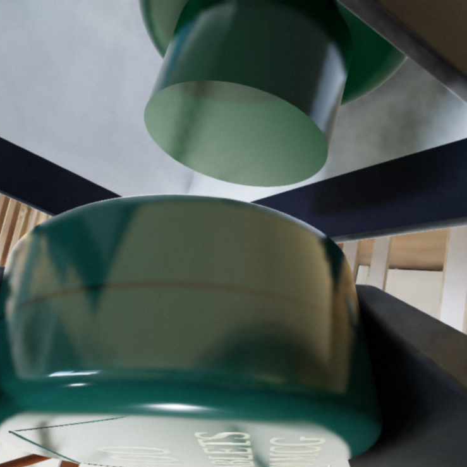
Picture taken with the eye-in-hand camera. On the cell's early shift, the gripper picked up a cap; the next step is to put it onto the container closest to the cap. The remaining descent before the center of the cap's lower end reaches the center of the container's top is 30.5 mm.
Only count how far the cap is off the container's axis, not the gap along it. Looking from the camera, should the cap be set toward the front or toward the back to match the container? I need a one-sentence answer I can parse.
It should be set toward the back.
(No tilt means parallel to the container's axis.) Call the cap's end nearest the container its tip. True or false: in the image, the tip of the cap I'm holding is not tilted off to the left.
False
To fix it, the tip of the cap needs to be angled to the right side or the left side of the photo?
It needs to be angled to the right side.
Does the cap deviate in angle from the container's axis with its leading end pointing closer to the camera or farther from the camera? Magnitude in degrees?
15 degrees farther
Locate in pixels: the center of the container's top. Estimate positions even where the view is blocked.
(231, 141)
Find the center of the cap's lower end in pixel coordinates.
(174, 289)
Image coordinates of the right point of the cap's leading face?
(336, 302)
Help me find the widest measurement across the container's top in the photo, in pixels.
189
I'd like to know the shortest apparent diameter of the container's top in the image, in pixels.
97
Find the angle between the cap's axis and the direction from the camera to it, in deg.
64
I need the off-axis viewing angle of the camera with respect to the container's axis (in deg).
60
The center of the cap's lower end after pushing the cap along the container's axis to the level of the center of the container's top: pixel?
(240, 81)
